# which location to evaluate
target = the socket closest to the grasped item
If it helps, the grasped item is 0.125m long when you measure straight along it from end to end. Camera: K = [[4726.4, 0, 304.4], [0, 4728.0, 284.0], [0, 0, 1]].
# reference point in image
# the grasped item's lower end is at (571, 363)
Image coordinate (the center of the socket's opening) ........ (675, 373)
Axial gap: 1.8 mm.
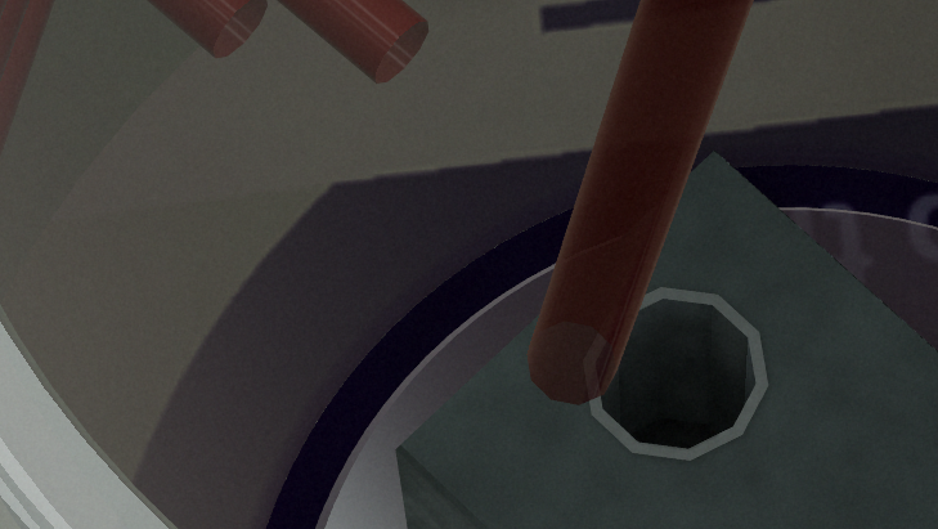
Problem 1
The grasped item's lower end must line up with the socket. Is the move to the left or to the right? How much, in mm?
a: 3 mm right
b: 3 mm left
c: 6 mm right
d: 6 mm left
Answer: c

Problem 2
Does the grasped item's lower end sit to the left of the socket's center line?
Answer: yes

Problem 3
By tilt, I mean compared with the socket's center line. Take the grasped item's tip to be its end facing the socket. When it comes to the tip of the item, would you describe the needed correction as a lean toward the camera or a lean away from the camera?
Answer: Away

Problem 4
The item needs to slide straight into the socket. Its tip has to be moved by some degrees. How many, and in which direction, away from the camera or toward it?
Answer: 2.7 degrees, away from the camera.

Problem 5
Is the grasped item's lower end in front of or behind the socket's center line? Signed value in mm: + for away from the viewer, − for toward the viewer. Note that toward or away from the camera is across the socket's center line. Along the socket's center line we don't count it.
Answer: 0

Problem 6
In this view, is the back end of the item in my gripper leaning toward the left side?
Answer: No

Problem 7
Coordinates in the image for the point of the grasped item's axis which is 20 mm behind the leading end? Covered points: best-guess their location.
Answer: (618, 227)

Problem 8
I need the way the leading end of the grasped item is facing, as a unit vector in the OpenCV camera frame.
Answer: [-0.08, 0.40, 0.91]

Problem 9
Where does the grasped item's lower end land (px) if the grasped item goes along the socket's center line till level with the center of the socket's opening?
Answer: (572, 373)

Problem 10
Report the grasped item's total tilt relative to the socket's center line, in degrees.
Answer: 8.9
